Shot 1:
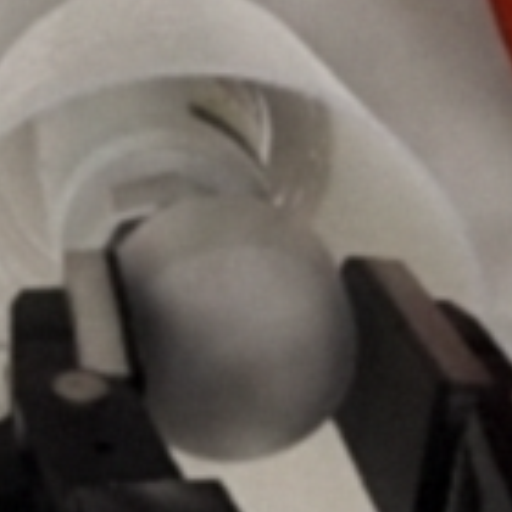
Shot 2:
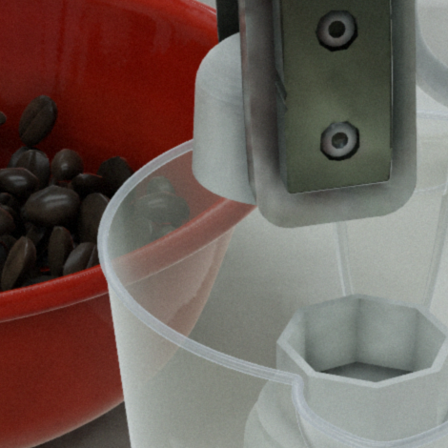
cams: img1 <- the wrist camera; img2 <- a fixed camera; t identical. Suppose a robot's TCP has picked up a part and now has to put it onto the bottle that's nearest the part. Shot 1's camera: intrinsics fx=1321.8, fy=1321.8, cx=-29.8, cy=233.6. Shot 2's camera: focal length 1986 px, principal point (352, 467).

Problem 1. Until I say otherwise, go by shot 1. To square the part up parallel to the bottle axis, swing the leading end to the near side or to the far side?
Near side
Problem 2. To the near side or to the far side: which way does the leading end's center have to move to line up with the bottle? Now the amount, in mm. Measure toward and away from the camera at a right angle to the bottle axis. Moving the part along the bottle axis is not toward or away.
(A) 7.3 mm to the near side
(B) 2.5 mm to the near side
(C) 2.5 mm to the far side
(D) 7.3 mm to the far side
D
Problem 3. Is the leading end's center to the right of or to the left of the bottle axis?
Right
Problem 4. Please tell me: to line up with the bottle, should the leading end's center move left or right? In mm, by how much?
6.1 mm left
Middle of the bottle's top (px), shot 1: (167, 277)
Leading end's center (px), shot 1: (218, 313)
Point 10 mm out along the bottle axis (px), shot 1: (171, 308)
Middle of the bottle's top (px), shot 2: (366, 339)
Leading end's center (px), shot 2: (307, 158)
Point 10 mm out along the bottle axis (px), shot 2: (368, 279)
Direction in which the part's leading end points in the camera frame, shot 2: [0.05, 0.85, 0.53]
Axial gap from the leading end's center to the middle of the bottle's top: 27.5 mm
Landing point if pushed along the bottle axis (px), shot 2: (305, 328)
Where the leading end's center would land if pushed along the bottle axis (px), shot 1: (200, 227)
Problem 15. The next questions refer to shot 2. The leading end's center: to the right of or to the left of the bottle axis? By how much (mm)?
9.1 mm left
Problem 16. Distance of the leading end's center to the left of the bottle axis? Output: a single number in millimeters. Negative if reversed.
+9.1
